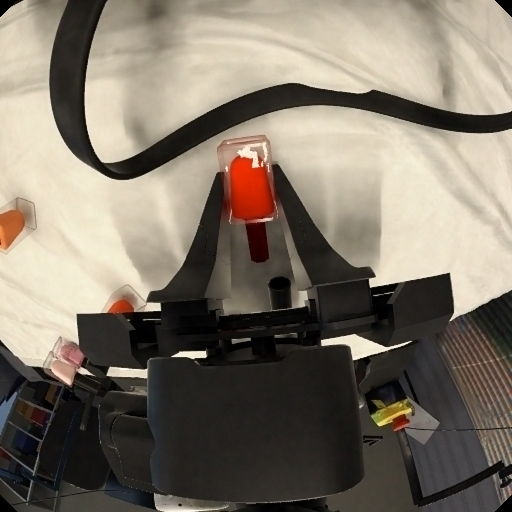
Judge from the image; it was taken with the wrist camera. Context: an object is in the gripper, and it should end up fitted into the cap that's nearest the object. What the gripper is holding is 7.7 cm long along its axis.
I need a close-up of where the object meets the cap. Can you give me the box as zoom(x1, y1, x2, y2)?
zoom(220, 180, 340, 300)
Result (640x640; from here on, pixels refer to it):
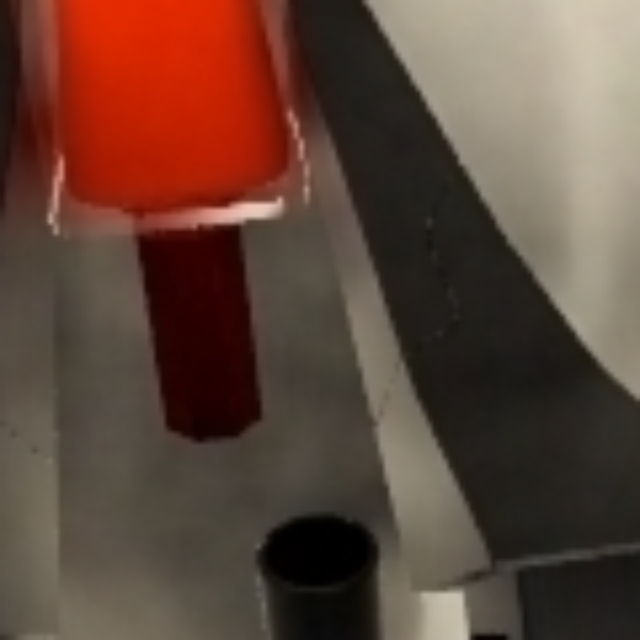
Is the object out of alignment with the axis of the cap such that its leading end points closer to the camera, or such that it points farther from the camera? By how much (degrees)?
farther, 1 degree
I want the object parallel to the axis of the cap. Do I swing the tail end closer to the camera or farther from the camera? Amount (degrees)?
farther, 1 degree
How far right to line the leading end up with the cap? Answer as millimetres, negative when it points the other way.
11.2
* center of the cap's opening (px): (317, 551)
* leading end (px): (213, 412)
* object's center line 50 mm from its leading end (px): (159, 27)
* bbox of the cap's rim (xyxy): [265, 518, 370, 587]
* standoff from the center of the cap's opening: 23.7 mm
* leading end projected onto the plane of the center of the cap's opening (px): (234, 556)
